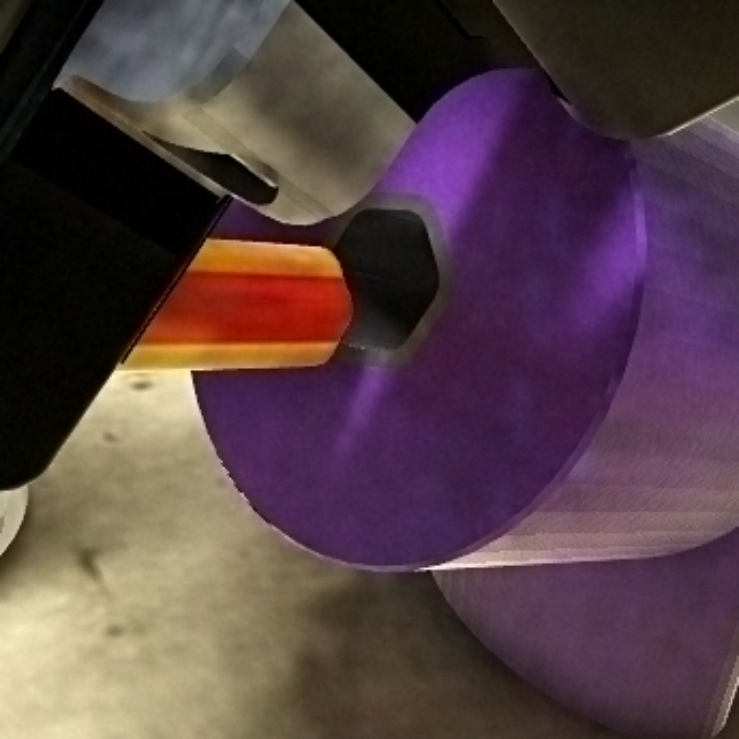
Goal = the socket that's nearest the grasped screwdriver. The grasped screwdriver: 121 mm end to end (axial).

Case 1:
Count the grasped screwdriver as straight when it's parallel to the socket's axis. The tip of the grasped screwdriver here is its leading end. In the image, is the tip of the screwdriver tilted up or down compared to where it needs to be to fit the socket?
up

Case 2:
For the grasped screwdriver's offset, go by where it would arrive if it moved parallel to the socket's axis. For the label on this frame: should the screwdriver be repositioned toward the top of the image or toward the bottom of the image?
Top

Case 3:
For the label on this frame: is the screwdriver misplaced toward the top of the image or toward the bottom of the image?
Bottom

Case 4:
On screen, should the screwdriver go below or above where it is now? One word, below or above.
above

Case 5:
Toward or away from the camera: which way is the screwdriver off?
Away from the camera

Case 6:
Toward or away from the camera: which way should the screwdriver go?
Toward the camera
